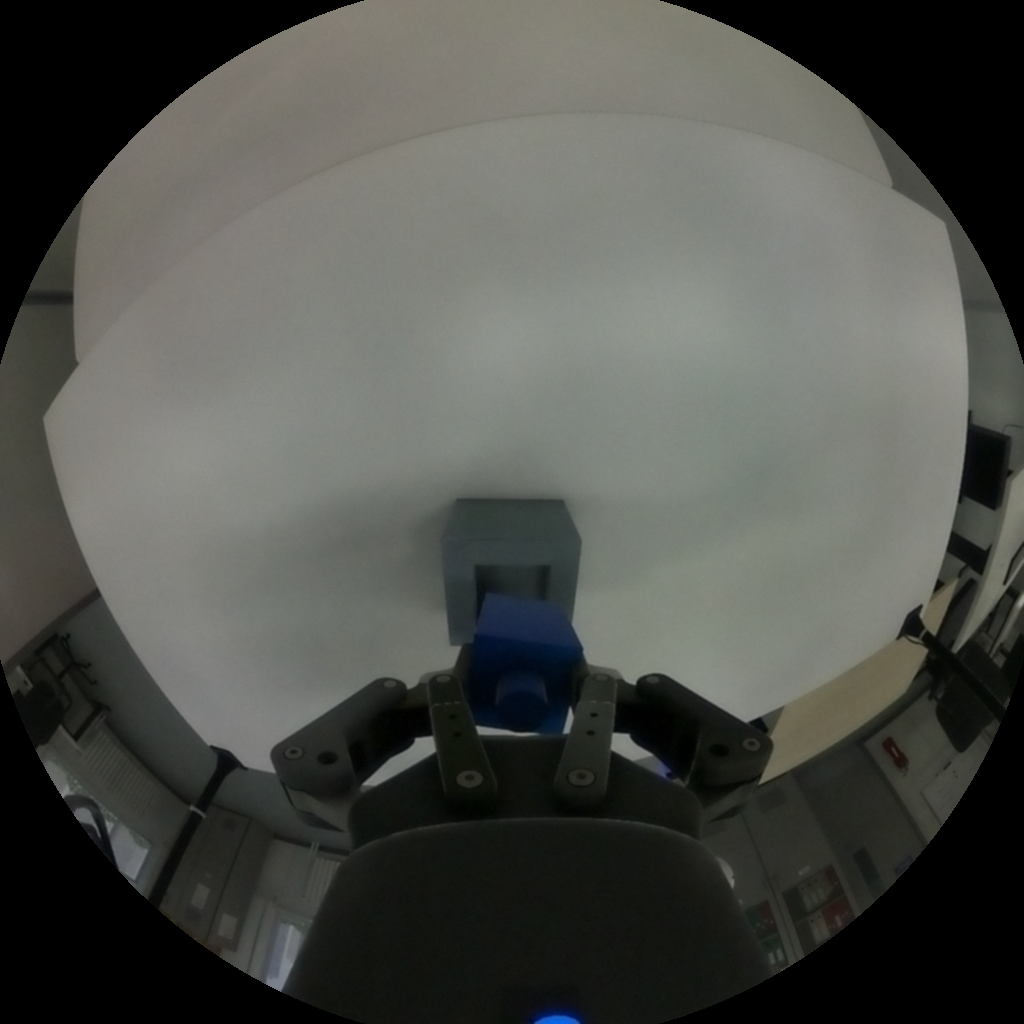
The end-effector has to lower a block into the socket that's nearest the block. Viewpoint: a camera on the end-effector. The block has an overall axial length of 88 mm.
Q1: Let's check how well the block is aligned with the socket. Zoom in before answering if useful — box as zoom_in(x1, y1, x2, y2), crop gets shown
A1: zoom_in(370, 500, 730, 860)
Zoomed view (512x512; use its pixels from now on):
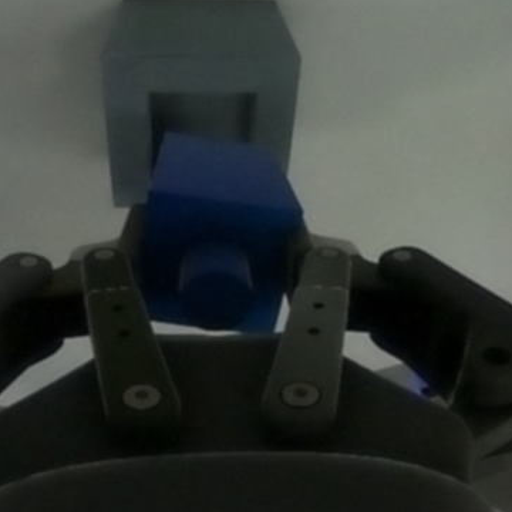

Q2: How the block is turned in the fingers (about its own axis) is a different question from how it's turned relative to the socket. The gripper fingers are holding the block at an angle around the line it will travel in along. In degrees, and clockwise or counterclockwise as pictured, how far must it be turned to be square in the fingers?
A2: 9 degrees, counterclockwise

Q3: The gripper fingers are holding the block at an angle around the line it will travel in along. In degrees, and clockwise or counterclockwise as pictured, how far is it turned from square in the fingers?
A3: 9 degrees, clockwise

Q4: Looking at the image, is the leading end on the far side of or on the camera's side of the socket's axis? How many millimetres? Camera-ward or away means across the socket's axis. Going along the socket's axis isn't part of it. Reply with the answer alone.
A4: 0.2 mm to the camera's side

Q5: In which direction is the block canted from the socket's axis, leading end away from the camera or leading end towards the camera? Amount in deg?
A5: 20 degrees away

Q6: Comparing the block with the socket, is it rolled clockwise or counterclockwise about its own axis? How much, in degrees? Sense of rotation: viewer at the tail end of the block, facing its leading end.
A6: 8 degrees clockwise

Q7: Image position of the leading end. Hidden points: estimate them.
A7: (211, 189)

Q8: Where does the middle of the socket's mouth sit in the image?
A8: (201, 138)

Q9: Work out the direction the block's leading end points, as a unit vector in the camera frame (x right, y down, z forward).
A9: [0.00, -0.02, 1.00]

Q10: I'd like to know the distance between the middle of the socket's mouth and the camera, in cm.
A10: 25.2 cm

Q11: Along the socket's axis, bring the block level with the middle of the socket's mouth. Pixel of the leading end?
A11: (208, 138)

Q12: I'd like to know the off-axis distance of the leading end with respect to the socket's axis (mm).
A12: 3.5
